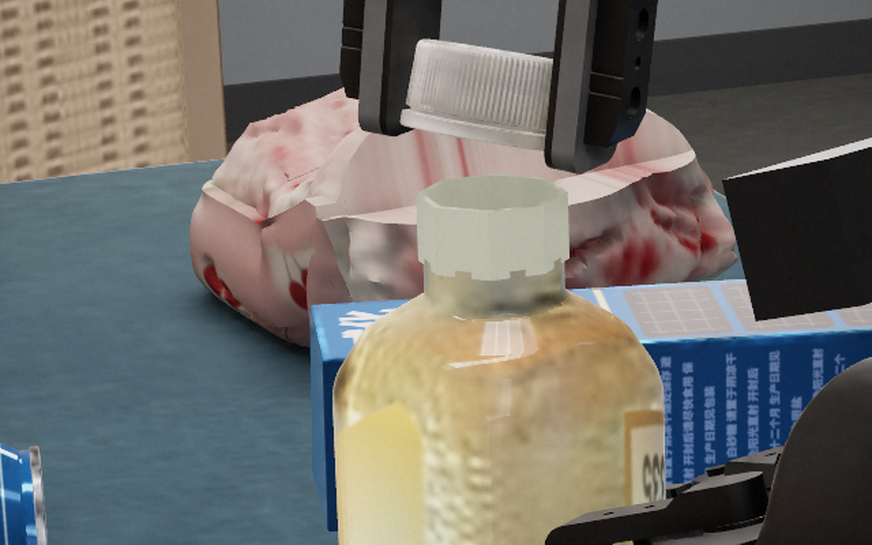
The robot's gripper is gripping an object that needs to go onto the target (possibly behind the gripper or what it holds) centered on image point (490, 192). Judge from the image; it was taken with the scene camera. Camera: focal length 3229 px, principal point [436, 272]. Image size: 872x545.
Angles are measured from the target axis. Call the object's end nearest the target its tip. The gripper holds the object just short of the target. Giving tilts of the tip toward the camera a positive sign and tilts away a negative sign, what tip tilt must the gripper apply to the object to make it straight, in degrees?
-11°
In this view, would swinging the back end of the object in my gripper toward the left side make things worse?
No
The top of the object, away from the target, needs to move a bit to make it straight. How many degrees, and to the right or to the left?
12° to the left
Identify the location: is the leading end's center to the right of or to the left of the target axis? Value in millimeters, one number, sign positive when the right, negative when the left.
-0.1
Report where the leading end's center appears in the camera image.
[488, 138]
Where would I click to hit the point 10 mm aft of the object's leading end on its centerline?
[496, 90]
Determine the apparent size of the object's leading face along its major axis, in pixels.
180
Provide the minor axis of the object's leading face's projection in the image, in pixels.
9
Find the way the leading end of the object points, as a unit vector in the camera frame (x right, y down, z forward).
[-0.16, 0.98, 0.09]
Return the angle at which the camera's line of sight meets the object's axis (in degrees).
87
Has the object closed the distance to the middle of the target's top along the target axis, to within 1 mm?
no
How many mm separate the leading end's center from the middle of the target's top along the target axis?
11.5 mm
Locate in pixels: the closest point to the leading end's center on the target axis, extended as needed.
[488, 138]
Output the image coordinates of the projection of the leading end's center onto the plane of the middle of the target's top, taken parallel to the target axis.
[490, 192]
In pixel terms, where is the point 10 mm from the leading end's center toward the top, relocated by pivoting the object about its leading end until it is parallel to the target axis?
[486, 91]
